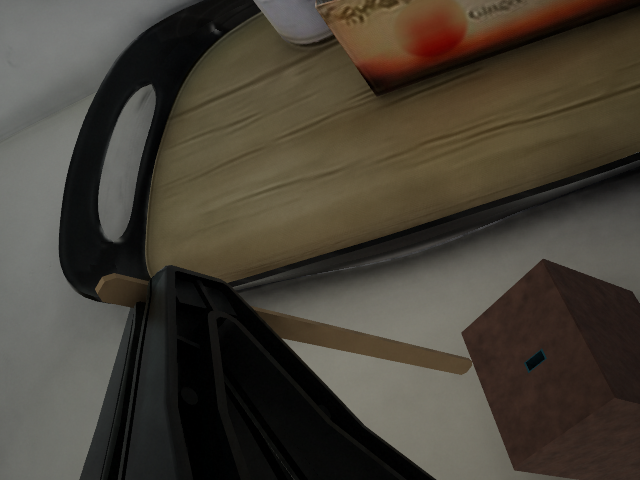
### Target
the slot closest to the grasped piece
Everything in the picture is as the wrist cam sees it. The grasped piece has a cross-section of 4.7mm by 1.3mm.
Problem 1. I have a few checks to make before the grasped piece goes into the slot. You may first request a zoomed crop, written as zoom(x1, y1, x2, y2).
zoom(350, 190, 640, 480)
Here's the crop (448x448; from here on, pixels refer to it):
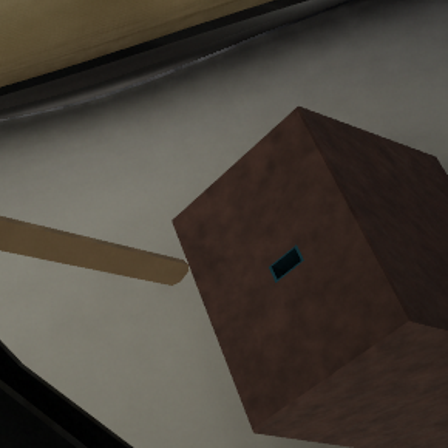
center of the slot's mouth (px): x=286, y=263
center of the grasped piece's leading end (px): x=182, y=273
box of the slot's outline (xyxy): [271, 247, 301, 279]
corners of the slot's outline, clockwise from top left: x=271, y=266, x=294, y=247, x=301, y=260, x=277, y=279
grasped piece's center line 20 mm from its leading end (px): x=116, y=259
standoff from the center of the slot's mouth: 28.5 mm
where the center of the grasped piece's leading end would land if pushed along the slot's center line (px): x=295, y=300
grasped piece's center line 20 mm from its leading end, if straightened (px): x=92, y=252
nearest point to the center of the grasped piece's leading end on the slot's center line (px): x=174, y=234
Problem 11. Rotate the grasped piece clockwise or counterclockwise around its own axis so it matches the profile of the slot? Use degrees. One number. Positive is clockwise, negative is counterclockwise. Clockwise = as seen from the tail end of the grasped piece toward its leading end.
18.2
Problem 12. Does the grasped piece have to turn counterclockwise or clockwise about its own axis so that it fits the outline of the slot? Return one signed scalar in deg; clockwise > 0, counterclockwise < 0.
18.2
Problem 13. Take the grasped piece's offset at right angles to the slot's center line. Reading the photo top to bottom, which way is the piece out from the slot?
Toward the bottom
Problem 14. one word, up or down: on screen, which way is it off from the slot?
down
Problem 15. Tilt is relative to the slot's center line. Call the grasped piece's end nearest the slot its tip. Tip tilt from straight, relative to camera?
15.6° away from the camera.
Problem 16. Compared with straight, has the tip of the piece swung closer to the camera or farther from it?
farther
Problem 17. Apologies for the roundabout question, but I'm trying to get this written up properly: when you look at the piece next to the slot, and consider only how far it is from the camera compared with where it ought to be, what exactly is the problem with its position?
It's too close to the camera
